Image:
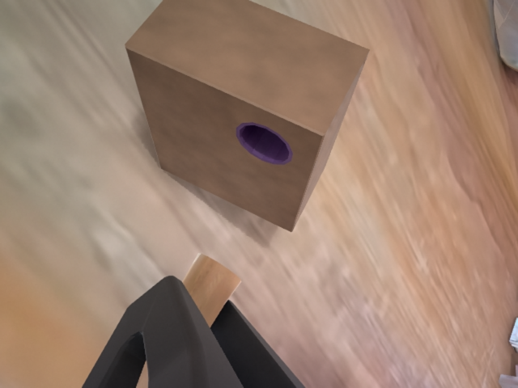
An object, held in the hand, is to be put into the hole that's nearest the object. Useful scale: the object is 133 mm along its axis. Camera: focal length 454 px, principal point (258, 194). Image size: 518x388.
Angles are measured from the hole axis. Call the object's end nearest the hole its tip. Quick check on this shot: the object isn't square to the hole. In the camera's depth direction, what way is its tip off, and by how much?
Toward the camera, 7°
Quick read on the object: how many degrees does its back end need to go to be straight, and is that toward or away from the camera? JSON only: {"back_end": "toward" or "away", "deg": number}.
{"back_end": "toward", "deg": 7}
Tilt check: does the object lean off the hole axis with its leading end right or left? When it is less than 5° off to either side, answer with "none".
none
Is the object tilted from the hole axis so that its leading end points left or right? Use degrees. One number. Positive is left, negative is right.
-3
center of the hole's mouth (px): (263, 144)
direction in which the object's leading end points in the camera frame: [0.53, -0.80, 0.29]
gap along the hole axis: 34.3 mm
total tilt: 8°
